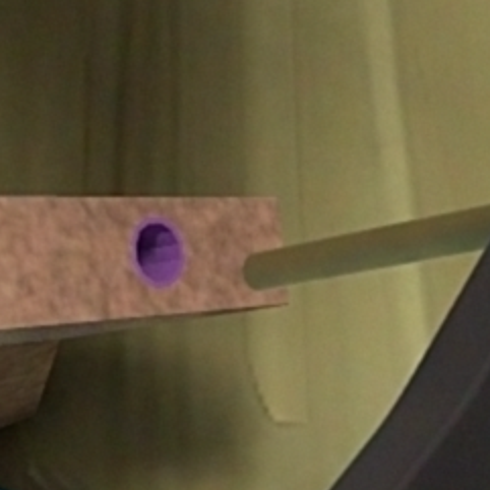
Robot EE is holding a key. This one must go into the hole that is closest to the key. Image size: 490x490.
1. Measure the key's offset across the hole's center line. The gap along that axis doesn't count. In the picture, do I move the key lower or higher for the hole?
Move it higher in the picture.
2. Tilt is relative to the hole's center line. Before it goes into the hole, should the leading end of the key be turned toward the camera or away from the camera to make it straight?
toward
